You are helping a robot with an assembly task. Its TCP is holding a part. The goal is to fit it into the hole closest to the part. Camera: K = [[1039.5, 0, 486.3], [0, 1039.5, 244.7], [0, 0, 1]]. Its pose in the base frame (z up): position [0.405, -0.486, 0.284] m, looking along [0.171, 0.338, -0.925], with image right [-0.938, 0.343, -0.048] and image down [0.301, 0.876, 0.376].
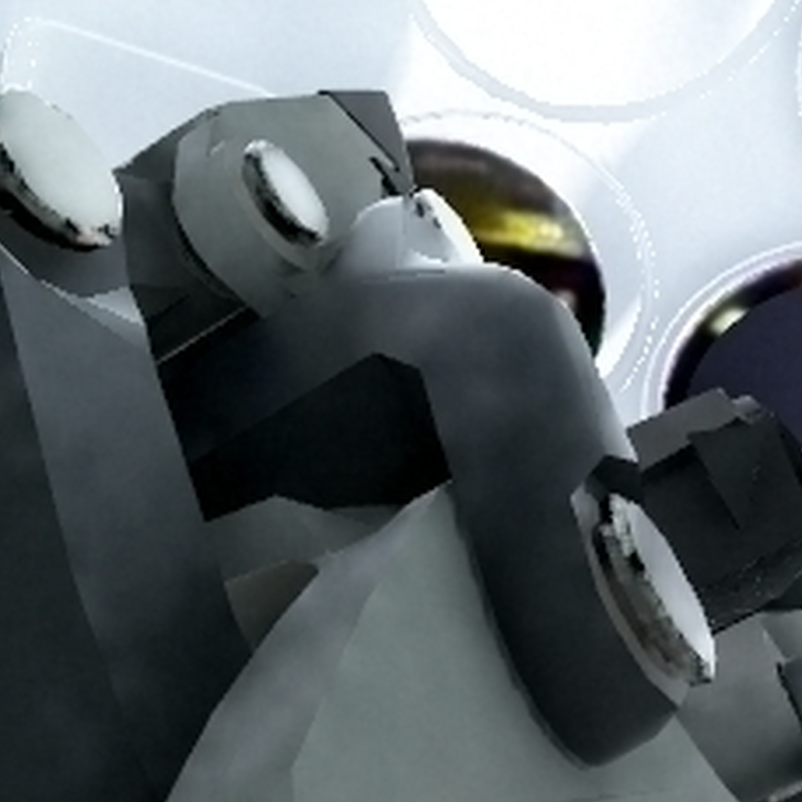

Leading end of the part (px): (423, 306)
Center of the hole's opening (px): (464, 295)
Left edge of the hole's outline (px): (280, 258)
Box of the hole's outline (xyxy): [280, 115, 649, 453]
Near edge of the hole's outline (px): (502, 117)
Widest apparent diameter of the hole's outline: 372 px
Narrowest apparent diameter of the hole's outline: 334 px
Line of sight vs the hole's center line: 25°
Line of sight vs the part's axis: 25°
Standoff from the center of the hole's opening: 6 mm
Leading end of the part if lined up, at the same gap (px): (461, 314)
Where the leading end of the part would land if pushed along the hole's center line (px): (427, 287)

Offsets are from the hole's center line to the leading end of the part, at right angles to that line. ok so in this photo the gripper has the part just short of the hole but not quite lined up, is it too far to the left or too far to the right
too far to the left

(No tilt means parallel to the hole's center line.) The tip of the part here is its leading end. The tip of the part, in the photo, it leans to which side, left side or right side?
left

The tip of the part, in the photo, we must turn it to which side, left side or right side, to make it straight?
right

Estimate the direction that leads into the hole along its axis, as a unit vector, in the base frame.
[0.00, 0.00, -1.00]

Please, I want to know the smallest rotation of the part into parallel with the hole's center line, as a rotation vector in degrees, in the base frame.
[1, 3, 0]

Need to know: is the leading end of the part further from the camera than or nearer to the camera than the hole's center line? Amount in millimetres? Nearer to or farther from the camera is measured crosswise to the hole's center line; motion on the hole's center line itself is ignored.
0 mm

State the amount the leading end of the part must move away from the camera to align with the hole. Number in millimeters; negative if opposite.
0
